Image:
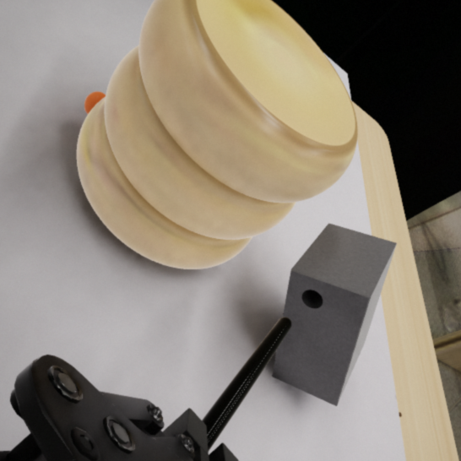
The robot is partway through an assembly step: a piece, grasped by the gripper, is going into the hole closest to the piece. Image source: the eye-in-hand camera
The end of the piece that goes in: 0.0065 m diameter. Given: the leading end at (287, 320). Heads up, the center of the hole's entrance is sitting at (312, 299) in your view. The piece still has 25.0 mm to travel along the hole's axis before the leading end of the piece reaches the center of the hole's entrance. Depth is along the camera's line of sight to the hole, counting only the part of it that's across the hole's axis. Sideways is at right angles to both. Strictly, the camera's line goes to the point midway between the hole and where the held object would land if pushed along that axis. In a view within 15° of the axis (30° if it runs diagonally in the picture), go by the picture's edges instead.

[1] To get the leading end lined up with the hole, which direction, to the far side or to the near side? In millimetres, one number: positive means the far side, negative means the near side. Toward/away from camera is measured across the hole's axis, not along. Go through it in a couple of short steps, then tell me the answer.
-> Leading end at (287, 320), hole at (312, 299)
Gap along the axis ≈ 25.0 mm
Pushed straight in, it lands at (309, 289)
Its miss has a component of 6.7 px to the near side
Scale that way ≈ 1.78 px/mm
Offset = 6.7 / 1.78 = 3.8 mm
Final answer: 3.8

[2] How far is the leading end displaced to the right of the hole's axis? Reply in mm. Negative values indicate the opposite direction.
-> -3.5

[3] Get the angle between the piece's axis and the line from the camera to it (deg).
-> 42°

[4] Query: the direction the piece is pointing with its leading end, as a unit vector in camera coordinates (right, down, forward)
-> [0.51, -0.44, 0.74]

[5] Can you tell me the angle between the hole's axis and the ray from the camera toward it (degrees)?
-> 38°

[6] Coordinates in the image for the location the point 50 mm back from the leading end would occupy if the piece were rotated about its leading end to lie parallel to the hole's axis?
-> (226, 406)
